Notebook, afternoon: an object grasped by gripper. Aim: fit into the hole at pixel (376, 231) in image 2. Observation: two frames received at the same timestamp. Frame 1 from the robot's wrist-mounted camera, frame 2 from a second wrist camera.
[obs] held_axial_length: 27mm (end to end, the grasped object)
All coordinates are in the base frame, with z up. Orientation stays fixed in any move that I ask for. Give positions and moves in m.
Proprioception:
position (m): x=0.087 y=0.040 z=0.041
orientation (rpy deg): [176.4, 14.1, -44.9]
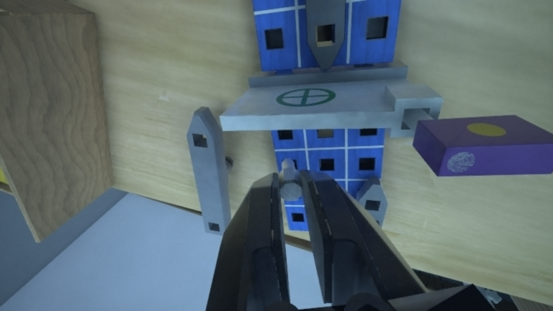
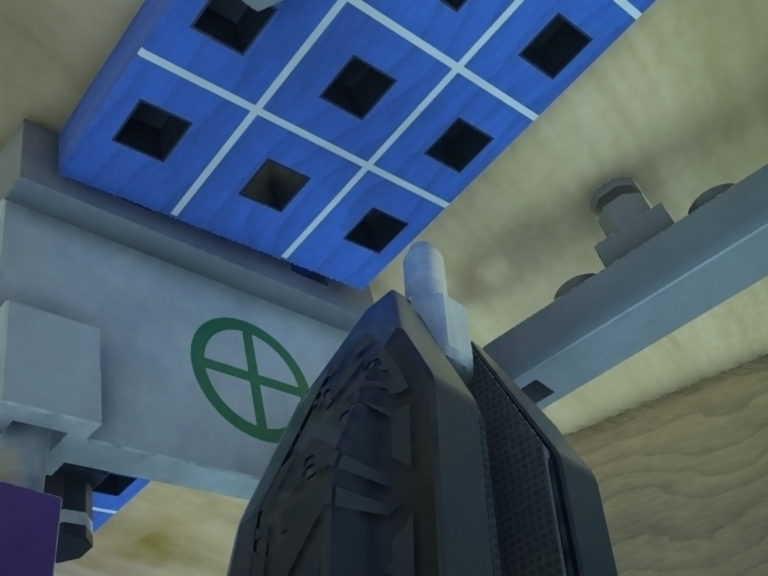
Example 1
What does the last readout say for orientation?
[176.4, 14.1, -44.9]

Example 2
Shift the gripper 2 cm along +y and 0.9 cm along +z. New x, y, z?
x=0.087 y=0.060 z=0.050
